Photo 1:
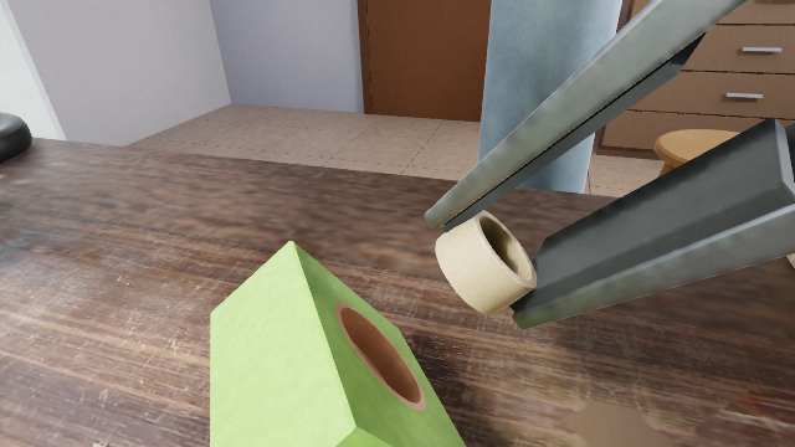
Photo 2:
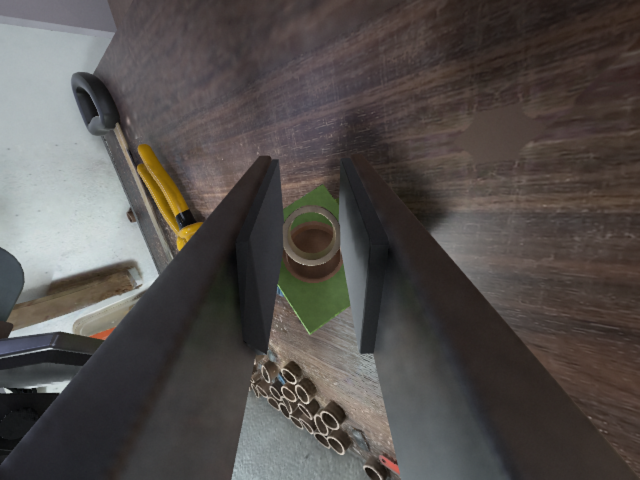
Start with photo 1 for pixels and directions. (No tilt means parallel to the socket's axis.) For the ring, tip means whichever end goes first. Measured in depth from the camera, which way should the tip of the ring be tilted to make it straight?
Toward the camera
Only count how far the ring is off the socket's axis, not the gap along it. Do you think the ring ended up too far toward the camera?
No
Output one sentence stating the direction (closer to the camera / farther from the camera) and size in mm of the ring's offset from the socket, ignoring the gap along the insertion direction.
The ring is 1.6 mm farther from the camera.
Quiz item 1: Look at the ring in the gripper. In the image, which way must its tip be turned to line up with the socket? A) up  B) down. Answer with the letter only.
B
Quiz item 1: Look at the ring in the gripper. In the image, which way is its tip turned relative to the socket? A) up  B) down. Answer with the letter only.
A
